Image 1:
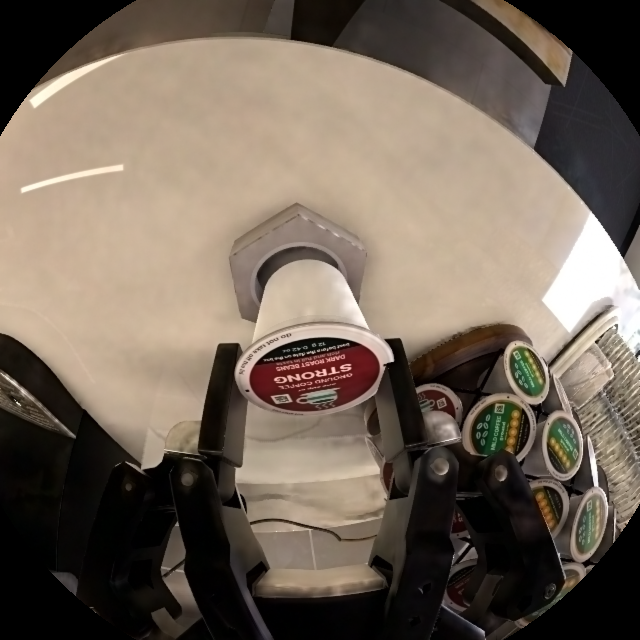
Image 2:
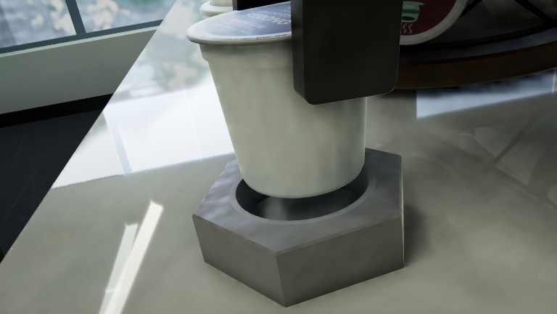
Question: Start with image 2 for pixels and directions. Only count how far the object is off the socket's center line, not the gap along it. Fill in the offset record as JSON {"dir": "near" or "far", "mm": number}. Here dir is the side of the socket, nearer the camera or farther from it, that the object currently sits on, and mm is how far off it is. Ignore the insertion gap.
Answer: {"dir": "far", "mm": 3}
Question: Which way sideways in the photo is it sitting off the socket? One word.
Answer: right
